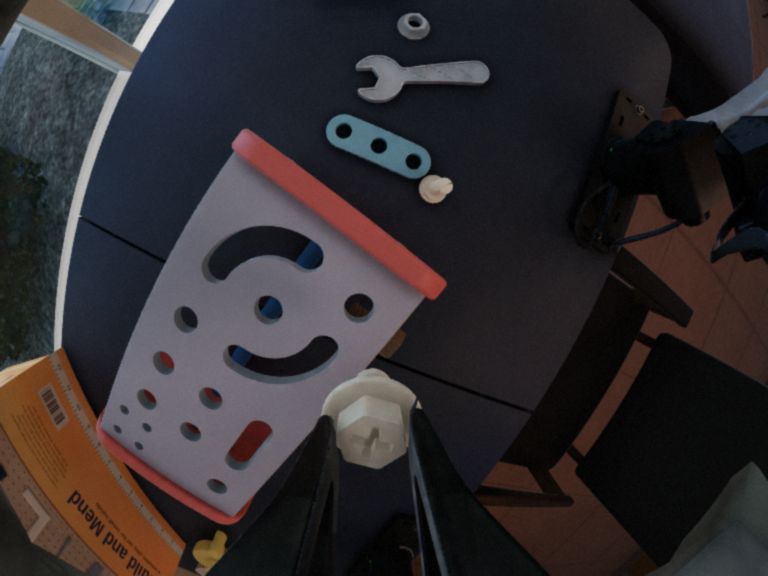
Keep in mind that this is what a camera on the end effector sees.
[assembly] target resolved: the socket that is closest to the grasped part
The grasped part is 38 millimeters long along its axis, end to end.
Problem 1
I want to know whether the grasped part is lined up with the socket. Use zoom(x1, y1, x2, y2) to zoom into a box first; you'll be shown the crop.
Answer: zoom(250, 250, 480, 480)
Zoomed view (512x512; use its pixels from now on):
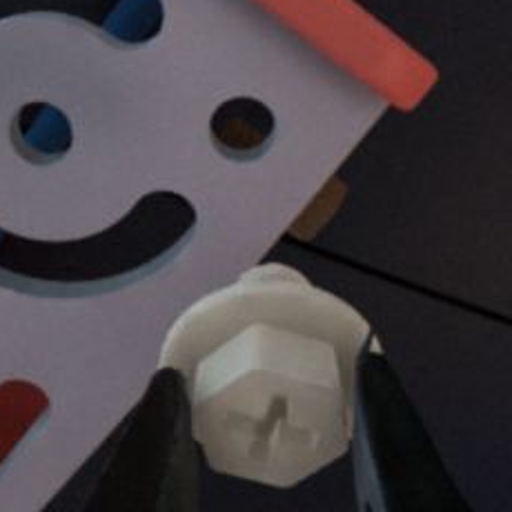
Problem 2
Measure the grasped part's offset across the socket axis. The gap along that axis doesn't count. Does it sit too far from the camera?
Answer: Yes.
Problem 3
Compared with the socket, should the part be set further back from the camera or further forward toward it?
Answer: Further forward
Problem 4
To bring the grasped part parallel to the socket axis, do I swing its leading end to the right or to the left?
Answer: left
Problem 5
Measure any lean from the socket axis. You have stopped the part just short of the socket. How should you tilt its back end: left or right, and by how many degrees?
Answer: Right, 3°
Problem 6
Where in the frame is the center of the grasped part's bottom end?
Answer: (270, 292)
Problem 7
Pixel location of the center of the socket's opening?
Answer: (242, 130)
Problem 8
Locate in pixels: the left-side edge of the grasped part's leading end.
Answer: (234, 294)
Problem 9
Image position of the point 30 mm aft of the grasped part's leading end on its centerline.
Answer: (268, 396)
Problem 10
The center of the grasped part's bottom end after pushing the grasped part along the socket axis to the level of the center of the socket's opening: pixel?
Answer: (261, 197)
